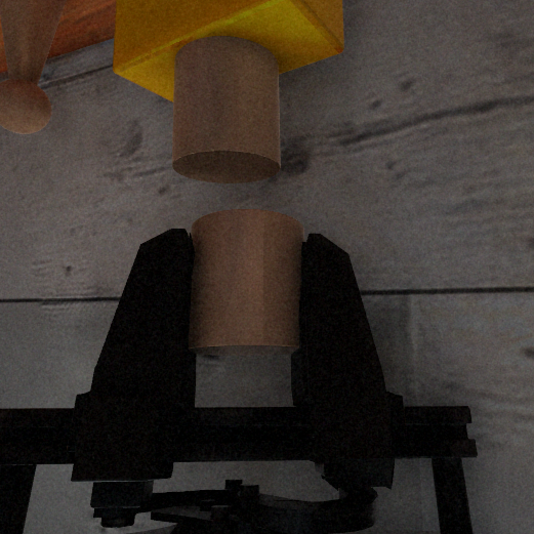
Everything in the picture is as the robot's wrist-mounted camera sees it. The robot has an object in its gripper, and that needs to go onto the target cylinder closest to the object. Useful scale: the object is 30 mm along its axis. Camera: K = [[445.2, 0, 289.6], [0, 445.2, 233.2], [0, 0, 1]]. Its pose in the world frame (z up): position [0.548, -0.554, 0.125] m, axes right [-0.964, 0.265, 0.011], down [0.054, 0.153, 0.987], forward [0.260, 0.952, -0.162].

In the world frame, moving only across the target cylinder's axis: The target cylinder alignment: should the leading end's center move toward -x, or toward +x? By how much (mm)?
+x, 6.1 mm

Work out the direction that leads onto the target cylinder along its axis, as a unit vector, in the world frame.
[0.00, 0.00, -1.00]

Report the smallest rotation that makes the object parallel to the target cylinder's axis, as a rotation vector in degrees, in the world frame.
[-10, 3, 0]

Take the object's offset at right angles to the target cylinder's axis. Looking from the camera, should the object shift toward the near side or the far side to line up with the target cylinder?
Far side

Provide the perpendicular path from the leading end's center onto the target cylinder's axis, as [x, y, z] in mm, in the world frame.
[6.1, 0.1, 0.0]

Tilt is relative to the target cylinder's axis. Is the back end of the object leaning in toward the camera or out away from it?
toward

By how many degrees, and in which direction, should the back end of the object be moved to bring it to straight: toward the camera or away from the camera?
10°, away from the camera
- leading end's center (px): (248, 229)
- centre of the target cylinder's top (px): (227, 169)
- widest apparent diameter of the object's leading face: 113 px
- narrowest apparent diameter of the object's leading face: 38 px
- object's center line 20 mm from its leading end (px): (247, 307)
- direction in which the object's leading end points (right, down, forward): [-0.02, -0.94, 0.33]
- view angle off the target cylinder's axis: 73°
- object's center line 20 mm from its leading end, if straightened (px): (248, 308)
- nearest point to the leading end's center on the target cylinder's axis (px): (226, 231)
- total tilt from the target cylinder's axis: 10°
